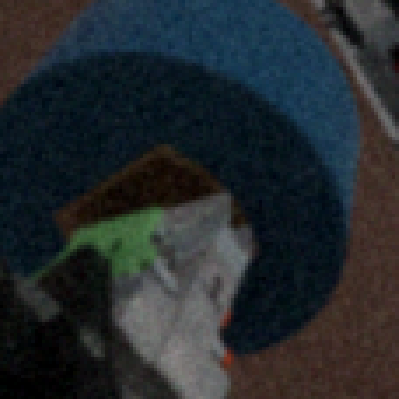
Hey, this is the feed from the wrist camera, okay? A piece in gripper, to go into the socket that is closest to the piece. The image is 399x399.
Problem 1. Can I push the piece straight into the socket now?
Not yet. Tilt the piece's back end 5 degrees right and 6 degrees toward the camera, pivoting on its leading end. Turn it 9 degrees counterclockwise, as seen from its back end. Shift the piece 5 mm left and 13 mm away from the camera. Then slide it straight in.
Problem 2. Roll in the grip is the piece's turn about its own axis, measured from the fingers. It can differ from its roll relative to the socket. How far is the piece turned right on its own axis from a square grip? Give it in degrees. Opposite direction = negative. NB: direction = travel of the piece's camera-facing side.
7
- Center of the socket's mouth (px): (154, 233)
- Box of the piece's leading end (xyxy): [113, 189, 253, 255]
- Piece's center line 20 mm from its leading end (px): (146, 286)
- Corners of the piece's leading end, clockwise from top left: (113, 223), (230, 189), (253, 227), (137, 255)
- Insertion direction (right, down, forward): [0.25, -0.67, 0.69]
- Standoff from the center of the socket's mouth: 9 mm
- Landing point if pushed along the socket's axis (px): (188, 203)
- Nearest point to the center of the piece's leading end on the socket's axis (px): (144, 255)
